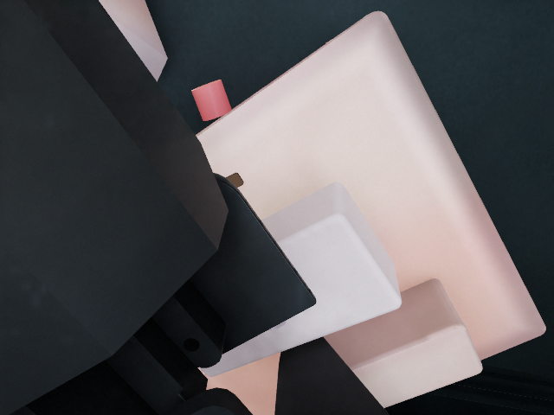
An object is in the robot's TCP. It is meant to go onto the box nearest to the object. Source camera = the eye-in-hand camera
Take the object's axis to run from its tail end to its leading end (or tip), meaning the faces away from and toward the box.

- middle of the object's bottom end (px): (272, 267)
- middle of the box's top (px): (303, 282)
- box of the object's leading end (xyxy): [159, 177, 395, 335]
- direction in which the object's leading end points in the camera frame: [0.10, -0.51, 0.85]
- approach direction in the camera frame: [0.06, -0.38, 0.92]
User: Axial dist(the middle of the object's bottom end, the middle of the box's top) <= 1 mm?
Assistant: no
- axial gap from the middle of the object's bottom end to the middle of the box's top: 19 mm
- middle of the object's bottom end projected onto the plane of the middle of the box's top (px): (275, 244)
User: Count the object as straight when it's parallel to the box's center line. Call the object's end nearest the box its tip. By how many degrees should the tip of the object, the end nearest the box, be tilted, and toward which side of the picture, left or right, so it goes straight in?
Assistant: 2° to the left
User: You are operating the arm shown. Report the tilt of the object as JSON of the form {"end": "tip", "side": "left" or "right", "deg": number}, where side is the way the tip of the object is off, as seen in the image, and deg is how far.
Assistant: {"end": "tip", "side": "right", "deg": 2}
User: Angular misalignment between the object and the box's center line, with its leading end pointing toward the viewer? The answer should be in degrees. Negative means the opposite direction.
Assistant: 9
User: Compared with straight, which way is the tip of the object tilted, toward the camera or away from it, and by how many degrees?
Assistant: Toward the camera, 9°
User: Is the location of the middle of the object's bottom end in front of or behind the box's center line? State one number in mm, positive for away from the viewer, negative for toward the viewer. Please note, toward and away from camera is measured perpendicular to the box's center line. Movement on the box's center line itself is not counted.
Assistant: -17
